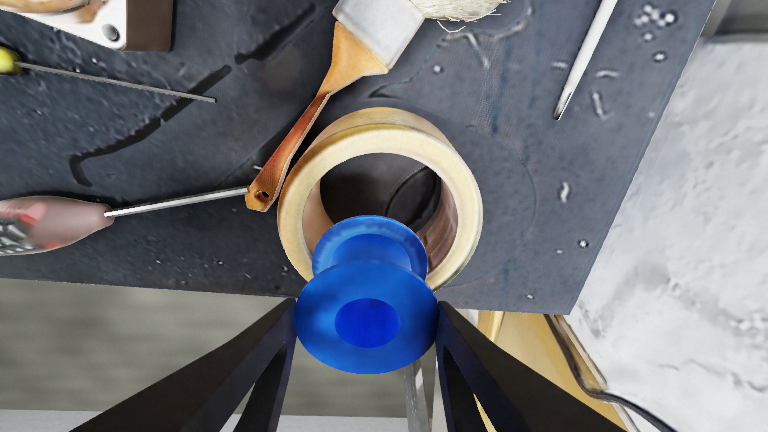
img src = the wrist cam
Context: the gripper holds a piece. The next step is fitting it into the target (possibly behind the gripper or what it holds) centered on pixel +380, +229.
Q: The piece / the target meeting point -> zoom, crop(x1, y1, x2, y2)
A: crop(260, 100, 560, 400)
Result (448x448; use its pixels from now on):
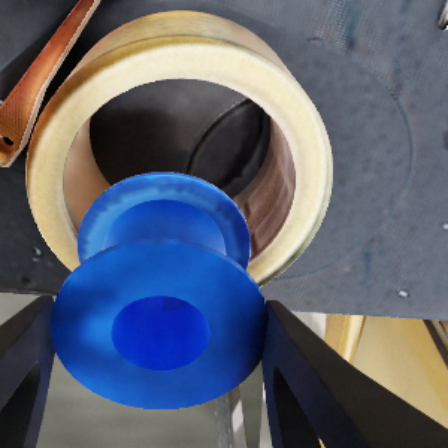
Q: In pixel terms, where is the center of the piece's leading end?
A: (164, 248)
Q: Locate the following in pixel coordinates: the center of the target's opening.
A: (180, 193)
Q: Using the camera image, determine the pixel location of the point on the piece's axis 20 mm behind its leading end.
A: (162, 293)
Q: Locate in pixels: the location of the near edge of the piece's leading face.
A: (166, 171)
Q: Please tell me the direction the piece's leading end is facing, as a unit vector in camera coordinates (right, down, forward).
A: [-0.02, -0.44, 0.90]
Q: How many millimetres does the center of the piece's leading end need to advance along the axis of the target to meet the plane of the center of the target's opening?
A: 27 mm
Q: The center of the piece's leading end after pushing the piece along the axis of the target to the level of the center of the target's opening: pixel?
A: (167, 201)
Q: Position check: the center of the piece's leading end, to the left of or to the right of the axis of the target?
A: left
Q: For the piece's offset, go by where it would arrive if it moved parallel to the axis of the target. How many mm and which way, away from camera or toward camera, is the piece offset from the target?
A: 3 mm away from the camera.
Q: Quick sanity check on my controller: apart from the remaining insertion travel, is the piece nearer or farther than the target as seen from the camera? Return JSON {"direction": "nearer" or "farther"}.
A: {"direction": "farther"}
